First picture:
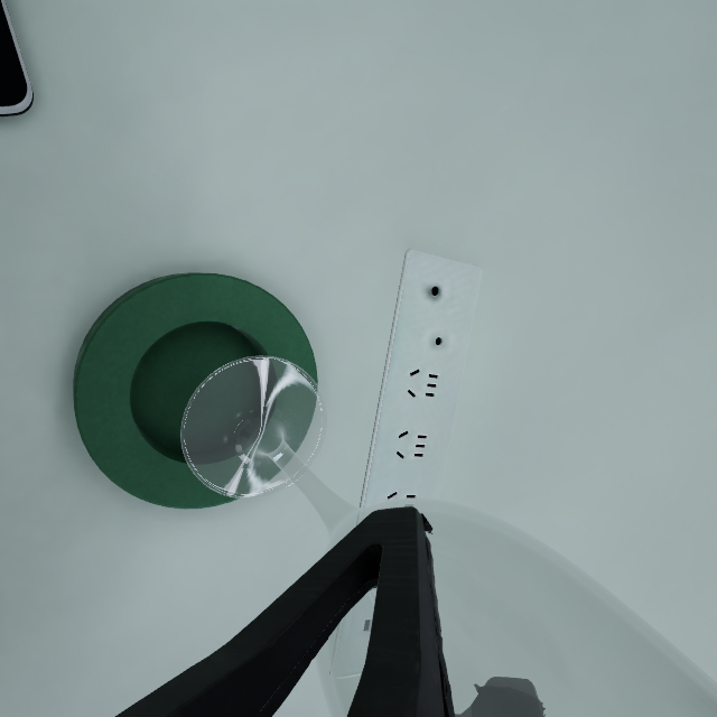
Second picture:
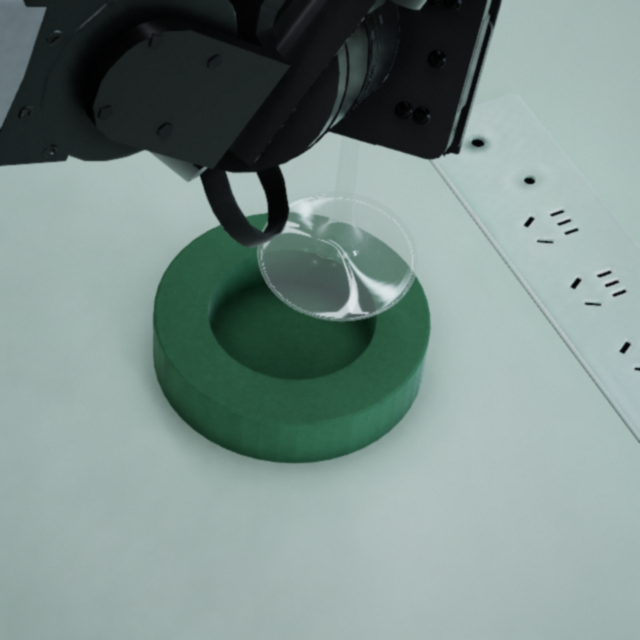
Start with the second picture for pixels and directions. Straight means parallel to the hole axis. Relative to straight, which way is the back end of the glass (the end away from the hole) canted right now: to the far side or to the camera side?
Camera side

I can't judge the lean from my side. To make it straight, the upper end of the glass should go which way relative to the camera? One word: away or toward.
away

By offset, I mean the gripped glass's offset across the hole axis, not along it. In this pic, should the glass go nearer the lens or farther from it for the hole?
Nearer

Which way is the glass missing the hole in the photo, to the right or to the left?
It's missing it to the right.

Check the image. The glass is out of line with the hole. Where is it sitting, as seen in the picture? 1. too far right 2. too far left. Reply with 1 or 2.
1

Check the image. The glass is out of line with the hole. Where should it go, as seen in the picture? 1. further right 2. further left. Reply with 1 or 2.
2
